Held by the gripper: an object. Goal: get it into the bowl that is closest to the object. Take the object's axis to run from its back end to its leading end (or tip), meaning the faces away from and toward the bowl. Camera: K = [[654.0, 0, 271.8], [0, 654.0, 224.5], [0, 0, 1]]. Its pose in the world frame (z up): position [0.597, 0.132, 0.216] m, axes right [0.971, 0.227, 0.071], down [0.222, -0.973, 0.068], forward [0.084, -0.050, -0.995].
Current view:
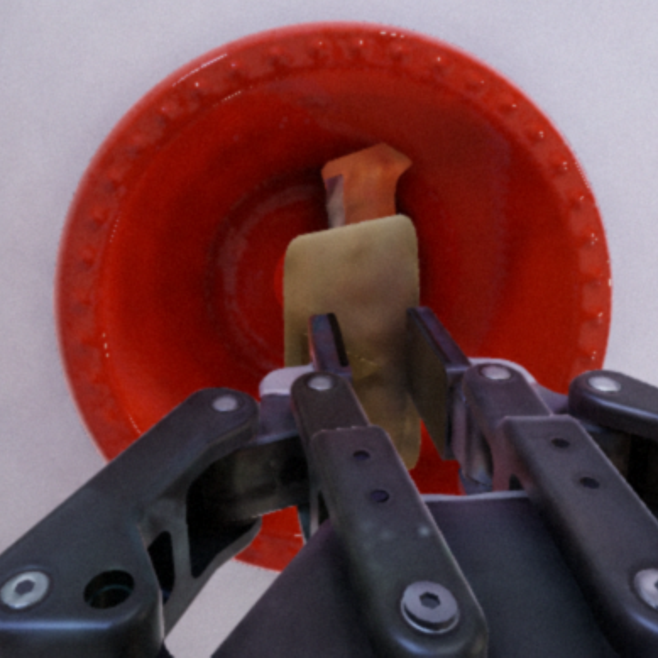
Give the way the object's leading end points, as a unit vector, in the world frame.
[-0.02, 0.02, -1.00]

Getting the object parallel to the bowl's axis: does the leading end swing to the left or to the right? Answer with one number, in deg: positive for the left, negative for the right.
-1

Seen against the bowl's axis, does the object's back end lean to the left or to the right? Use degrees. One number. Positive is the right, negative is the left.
+1

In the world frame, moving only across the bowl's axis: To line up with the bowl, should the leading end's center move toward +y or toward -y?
+y

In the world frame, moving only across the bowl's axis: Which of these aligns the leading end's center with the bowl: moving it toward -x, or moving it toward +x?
-x

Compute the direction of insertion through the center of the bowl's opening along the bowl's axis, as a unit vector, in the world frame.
[0.00, 0.00, -1.00]

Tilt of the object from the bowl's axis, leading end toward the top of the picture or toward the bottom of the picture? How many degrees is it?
up, 1°

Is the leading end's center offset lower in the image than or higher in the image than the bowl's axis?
lower

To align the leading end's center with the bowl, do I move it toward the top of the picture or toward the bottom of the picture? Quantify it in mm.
up, 10.2 mm
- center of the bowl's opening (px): (343, 306)
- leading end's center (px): (351, 346)
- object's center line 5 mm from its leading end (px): (355, 351)
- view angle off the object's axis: 19°
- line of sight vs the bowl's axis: 15°
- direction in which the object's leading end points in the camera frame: [-0.08, -0.09, 0.99]
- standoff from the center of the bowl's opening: 1.0 mm
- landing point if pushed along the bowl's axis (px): (351, 345)
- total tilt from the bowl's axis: 1°
